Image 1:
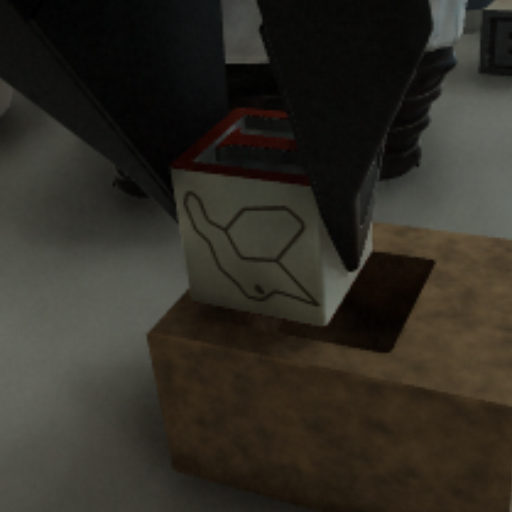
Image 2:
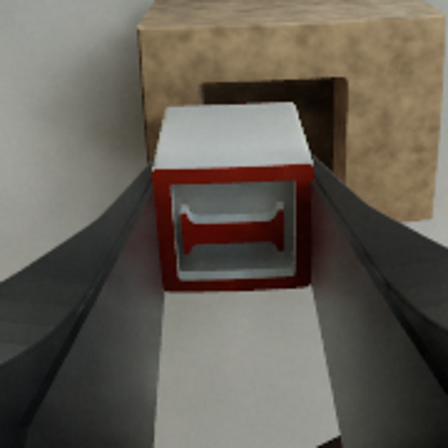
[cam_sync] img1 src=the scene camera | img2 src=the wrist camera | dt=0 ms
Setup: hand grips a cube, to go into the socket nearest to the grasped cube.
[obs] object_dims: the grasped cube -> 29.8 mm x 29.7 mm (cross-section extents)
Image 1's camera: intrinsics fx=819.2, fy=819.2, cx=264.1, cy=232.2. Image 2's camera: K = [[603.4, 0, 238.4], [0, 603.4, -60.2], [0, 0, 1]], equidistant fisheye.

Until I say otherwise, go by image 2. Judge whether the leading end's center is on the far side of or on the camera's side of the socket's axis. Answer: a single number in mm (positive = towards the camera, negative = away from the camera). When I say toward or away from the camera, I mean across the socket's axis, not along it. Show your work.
Image 2: leading end at [231, 161], socket at [274, 148]
Image 1: leading end at [284, 274], socket at [333, 289]
Let g be the gap along the axis, d the offset away from image 2's camera, and s the offset to the right in image 2
s ≈ -10.3 mm
In image 2 it looks 1.4 mm out along the axis: 0.43 g + 0.9 d + 0.07 s = 1.4
In image 1 it looks 3.8 mm out along the axis: 0.84 g - 0.52 d - 0.17 s = 3.8
Solving: g = 3.0 mm, d = 0.9 mm
Answer: -0.9

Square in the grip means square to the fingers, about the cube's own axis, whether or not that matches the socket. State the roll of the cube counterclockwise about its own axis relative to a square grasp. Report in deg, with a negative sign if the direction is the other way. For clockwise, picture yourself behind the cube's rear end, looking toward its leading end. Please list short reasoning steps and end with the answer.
Across its leading end, its midline runs from [168, 163] to [295, 158]
Square in the fingers, that would run from [168, 164] to [295, 157]
So it's rolled about 1° clockwise
Answer: -1
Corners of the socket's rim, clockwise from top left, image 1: [288, 238], [437, 260], [390, 354], [221, 322]
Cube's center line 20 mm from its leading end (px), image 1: [276, 190]
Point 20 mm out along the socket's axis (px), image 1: [328, 205]
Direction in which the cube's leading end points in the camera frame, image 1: [0.09, 0.86, 0.51]
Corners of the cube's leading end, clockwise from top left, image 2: [164, 105], [295, 101], [294, 210], [172, 215]
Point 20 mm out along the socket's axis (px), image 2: [281, 187]
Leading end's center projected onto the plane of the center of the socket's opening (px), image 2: [231, 156]
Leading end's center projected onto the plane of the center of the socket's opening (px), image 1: [285, 286]
